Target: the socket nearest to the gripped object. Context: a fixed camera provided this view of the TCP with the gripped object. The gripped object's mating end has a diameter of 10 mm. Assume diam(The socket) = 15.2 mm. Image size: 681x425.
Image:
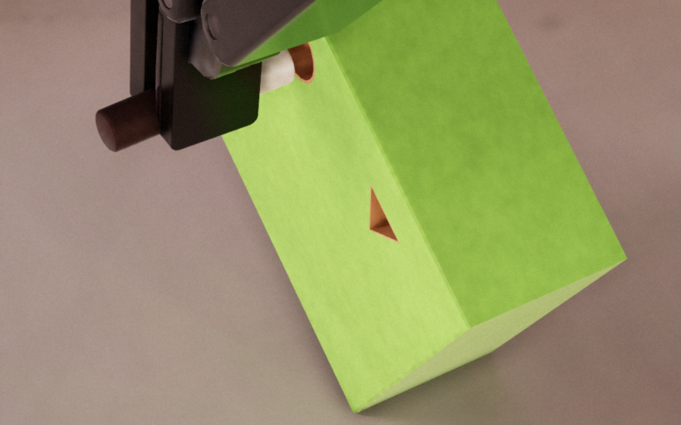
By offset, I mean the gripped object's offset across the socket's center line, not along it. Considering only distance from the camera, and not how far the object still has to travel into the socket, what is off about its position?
It is too far from the camera

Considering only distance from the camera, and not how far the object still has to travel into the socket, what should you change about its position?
Move it closer to the camera

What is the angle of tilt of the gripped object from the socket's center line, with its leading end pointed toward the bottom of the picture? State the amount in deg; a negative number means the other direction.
0
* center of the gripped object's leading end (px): (284, 61)
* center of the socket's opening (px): (296, 47)
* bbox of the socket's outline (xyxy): [279, 14, 313, 80]
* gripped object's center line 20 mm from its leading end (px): (205, 91)
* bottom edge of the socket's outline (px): (308, 80)
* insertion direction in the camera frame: [0.86, -0.35, 0.36]
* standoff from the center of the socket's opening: 2.7 mm
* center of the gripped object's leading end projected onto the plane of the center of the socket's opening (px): (295, 57)
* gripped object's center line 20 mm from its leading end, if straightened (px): (204, 90)
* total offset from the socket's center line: 2.9 mm
